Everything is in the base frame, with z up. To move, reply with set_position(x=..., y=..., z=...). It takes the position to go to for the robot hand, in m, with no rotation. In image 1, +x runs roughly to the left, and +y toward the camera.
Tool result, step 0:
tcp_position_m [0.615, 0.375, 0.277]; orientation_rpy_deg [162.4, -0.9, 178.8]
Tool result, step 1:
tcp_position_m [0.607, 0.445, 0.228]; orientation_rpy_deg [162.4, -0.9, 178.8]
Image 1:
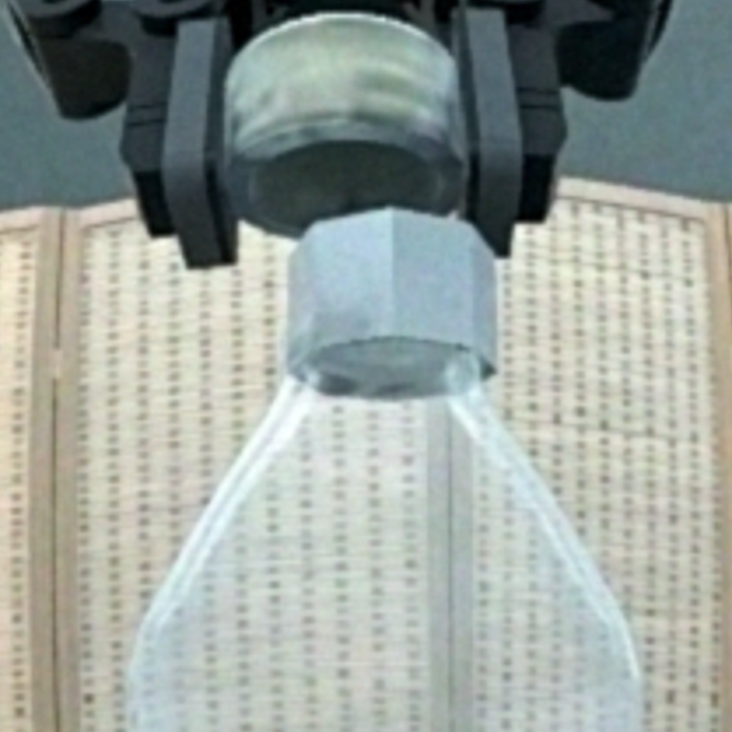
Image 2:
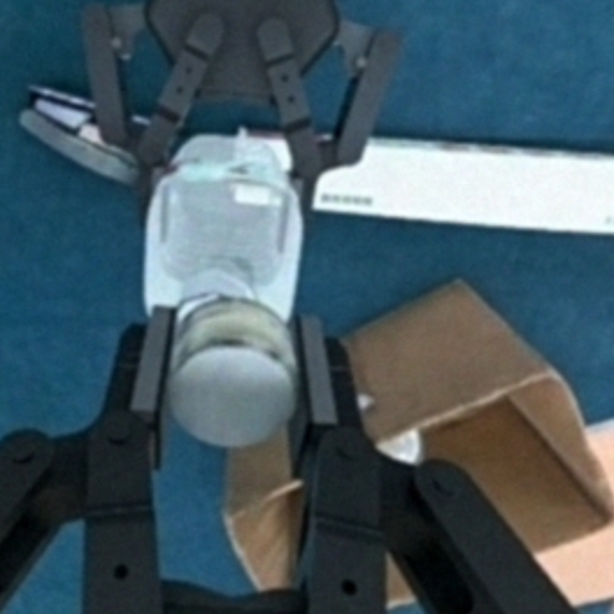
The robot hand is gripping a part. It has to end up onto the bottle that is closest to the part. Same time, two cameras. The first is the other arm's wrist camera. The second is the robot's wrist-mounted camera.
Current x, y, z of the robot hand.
[0.607, 0.445, 0.228]
